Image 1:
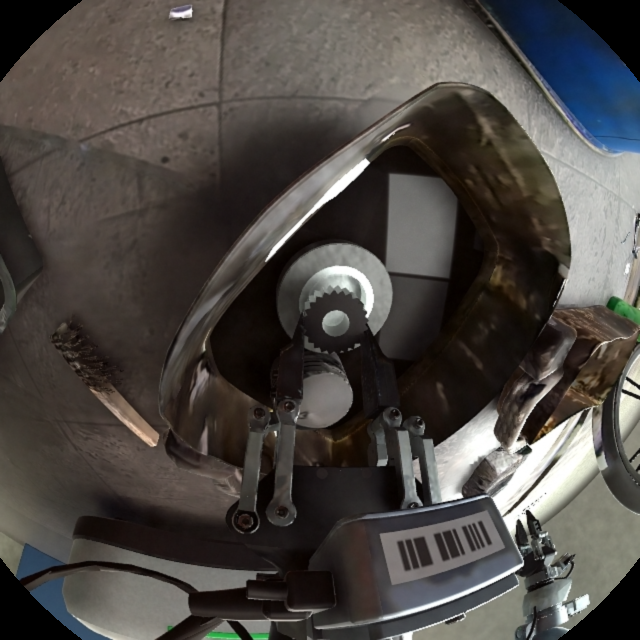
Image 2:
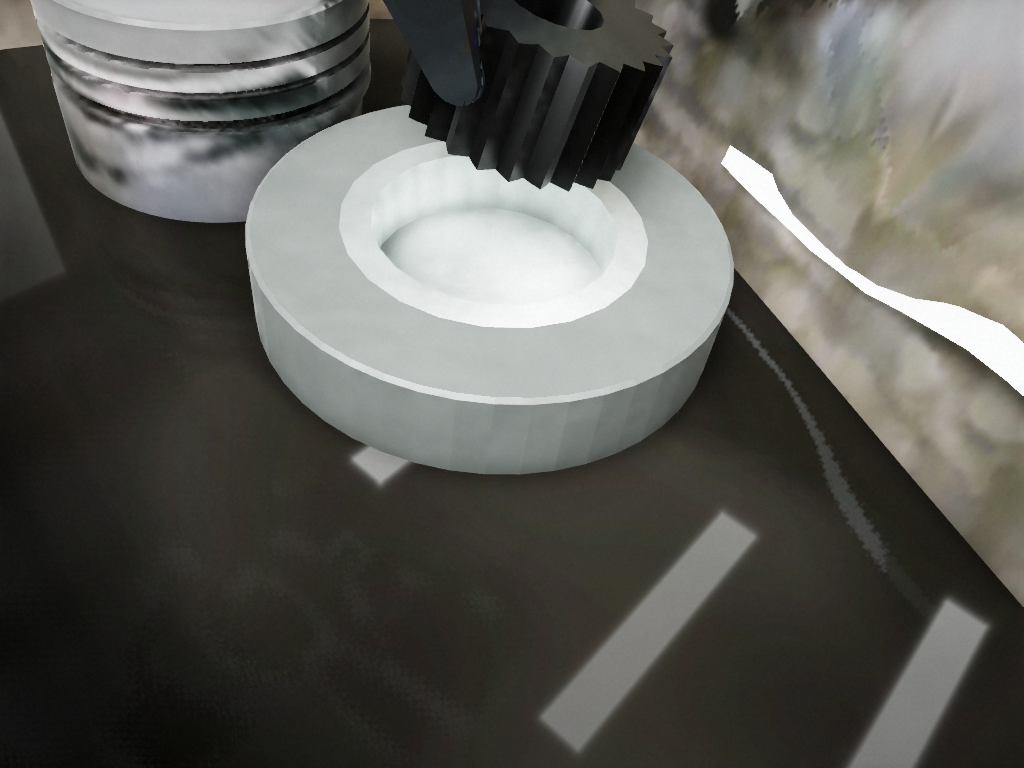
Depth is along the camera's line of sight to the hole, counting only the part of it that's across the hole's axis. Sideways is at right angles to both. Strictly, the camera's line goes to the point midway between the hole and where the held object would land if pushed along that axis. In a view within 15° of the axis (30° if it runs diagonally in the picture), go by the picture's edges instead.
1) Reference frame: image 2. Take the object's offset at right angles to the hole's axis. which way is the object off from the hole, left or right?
right
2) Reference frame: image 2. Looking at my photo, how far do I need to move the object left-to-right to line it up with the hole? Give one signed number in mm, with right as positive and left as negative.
-1 mm
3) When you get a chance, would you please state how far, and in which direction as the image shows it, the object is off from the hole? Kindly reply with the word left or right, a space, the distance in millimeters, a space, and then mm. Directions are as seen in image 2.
right 1 mm
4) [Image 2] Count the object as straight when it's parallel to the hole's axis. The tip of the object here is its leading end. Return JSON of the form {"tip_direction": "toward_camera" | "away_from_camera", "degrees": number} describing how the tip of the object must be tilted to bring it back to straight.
{"tip_direction": "away_from_camera", "degrees": 3}
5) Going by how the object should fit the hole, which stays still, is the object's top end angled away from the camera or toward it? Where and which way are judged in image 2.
The top end is angled 3 degrees away from the camera.
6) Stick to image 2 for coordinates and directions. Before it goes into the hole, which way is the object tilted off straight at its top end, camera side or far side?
Far side
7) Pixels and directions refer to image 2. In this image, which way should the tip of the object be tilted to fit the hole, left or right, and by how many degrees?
Right, 12 degrees
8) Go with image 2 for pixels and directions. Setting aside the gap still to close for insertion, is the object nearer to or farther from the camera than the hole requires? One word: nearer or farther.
farther
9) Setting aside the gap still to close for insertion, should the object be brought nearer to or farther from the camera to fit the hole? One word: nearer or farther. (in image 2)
nearer
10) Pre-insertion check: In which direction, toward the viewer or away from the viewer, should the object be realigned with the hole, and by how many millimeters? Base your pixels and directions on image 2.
Toward the viewer, 7 mm
